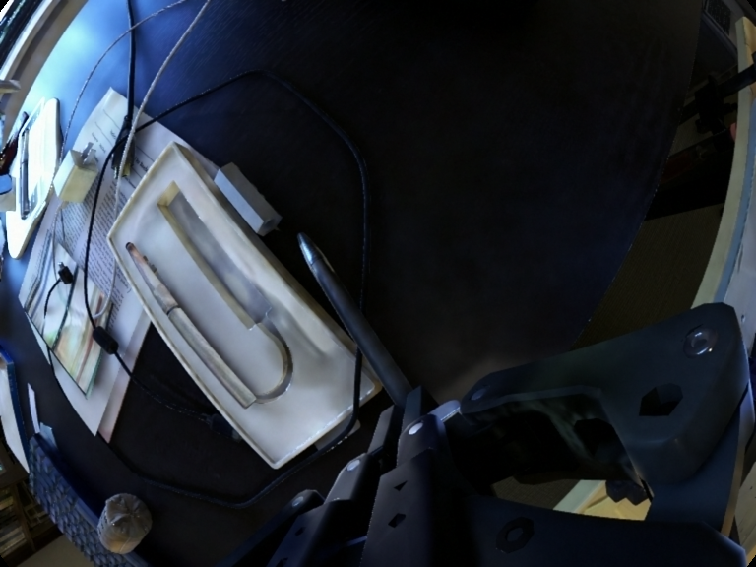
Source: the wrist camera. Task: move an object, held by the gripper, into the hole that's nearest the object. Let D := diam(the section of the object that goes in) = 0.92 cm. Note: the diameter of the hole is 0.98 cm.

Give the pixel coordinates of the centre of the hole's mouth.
(269, 225)

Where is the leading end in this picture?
(301, 235)

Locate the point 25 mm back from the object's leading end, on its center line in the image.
(322, 270)

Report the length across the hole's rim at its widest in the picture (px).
19

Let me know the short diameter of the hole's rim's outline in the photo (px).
7

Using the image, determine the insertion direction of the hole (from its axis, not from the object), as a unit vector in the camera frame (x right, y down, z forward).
[-0.69, -0.72, 0.06]

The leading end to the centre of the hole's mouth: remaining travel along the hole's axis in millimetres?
16.0 mm

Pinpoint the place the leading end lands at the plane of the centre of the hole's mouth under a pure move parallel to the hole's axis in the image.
(282, 214)

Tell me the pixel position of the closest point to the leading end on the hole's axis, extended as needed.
(288, 246)

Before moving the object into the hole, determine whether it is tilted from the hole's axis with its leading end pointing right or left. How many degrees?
9 degrees right

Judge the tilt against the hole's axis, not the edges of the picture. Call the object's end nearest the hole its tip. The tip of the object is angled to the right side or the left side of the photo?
It is angled to the right side.

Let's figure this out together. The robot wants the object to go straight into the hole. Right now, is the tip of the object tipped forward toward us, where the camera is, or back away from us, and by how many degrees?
Back away from us, 21 degrees.
